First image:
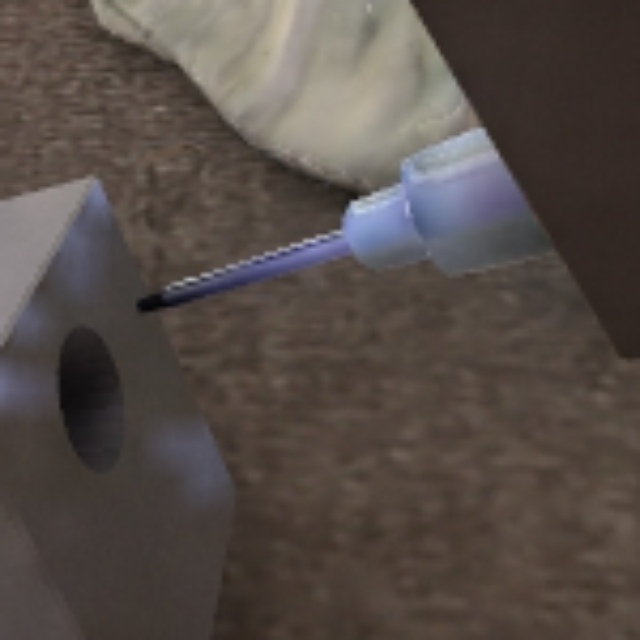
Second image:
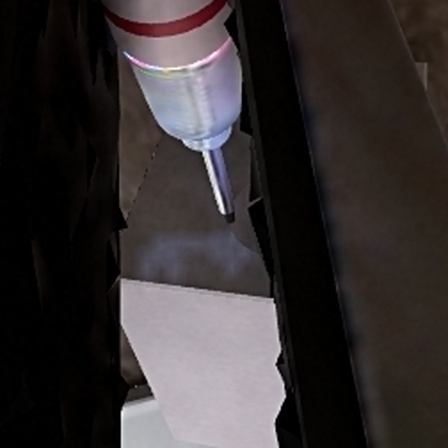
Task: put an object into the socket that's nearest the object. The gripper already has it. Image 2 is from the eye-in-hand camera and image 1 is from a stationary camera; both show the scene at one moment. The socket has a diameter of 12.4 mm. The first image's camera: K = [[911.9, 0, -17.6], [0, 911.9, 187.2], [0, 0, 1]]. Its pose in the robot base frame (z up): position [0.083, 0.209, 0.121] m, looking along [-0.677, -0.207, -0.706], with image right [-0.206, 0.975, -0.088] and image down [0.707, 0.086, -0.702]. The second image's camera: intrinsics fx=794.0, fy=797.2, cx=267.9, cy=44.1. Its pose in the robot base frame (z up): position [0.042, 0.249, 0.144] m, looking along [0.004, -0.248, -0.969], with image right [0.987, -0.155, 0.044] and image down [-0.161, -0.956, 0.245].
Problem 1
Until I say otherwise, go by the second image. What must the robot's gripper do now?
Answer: Tilt the object's tail end 9.9° away from the viewer, pivoting on its leading end. Shift the object 6 mm to the right and 4 mm away from the viewer. Then guide it straight in.

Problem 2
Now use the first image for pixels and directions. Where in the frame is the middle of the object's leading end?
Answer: (137, 307)

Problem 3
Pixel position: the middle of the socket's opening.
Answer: (93, 397)

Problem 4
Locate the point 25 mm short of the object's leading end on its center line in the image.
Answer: (441, 212)

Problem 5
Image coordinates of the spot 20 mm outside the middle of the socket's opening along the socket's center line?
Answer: (332, 365)

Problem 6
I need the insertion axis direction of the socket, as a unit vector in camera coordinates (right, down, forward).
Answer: [-0.83, 0.23, 0.50]

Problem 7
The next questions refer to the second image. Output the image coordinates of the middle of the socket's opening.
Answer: (278, 213)

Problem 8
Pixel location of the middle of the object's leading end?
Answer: (230, 220)

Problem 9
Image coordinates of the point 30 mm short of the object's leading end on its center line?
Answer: (188, 64)

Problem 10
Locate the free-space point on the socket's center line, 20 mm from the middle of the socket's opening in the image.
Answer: (257, 101)

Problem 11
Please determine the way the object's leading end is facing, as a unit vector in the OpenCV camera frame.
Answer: [0.09, 0.63, 0.77]

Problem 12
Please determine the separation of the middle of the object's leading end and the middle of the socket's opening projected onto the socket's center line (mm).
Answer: 5 mm

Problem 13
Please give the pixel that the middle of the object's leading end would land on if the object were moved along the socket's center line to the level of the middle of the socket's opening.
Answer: (237, 247)

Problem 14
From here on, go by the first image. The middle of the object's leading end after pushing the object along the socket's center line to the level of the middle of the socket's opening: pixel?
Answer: (80, 318)
